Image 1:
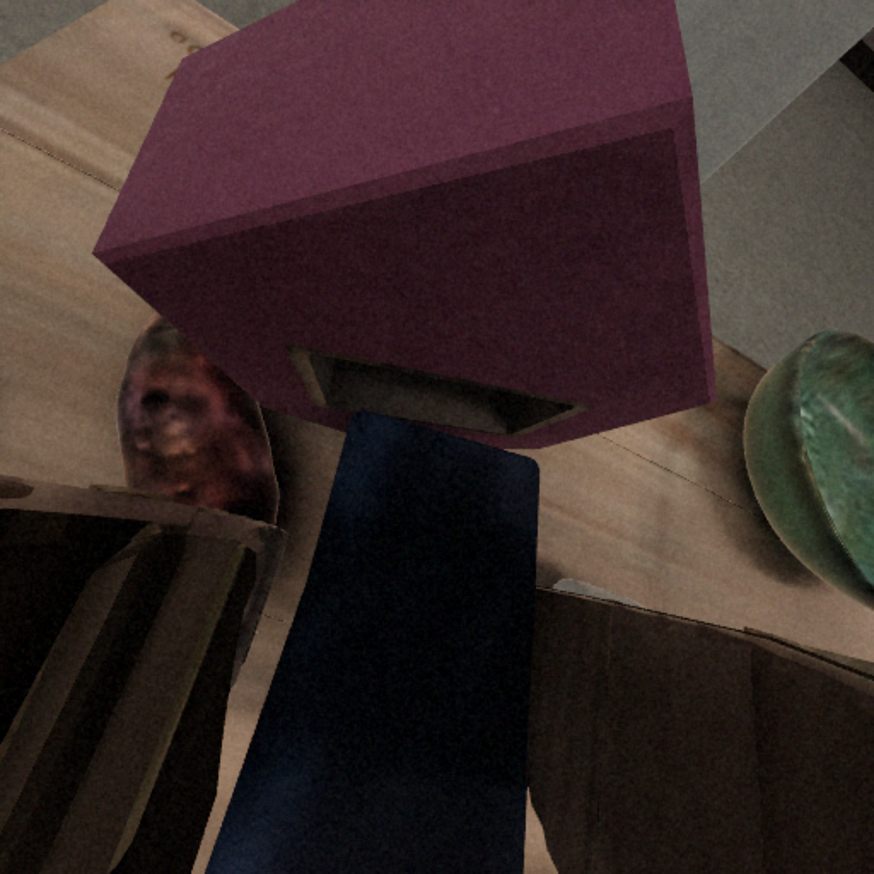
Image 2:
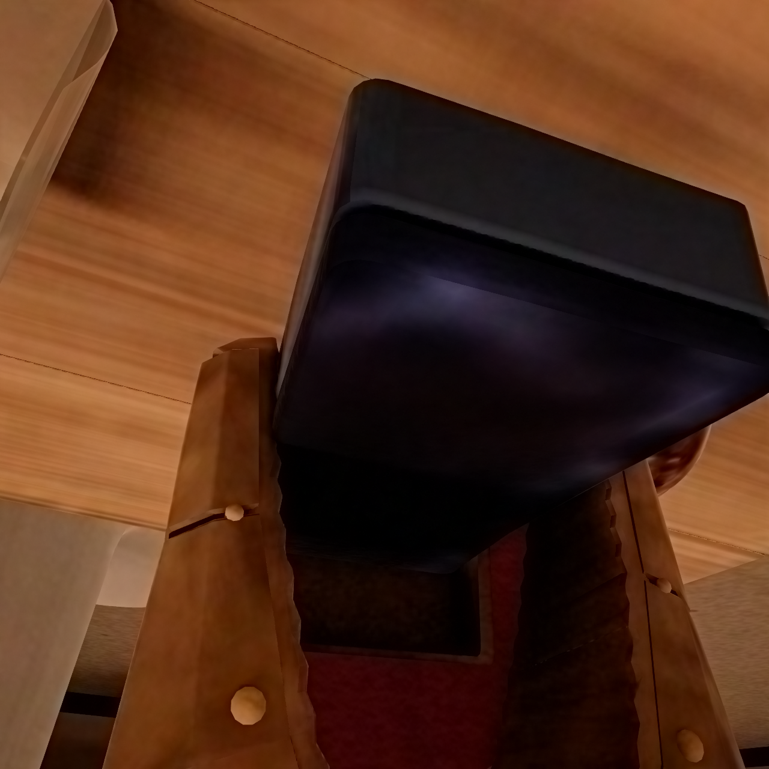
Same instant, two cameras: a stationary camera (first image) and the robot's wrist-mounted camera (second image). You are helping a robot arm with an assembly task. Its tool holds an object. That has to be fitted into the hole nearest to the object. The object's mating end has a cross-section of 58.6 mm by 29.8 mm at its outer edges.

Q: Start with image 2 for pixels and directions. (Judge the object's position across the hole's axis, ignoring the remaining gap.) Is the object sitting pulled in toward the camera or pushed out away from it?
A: Pushed out away from the camera, 15.7 mm.

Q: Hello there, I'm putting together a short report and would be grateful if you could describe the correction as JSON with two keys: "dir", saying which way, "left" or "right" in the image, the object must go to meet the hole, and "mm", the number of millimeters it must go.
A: {"dir": "right", "mm": 10.7}

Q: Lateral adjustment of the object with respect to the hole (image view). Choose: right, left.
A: Right

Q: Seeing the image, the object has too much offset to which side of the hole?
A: The left

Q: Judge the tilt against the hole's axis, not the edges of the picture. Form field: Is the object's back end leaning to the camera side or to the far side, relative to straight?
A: The back end leans 3° to the camera side.

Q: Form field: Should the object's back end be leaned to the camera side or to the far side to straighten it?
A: The back end should be leaned 3° to the far side.

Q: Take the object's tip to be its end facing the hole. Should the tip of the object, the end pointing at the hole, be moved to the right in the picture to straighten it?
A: Yes

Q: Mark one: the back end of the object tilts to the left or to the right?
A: right

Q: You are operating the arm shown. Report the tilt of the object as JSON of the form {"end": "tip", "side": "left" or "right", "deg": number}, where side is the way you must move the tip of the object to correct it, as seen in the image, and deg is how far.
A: {"end": "tip", "side": "right", "deg": 9}
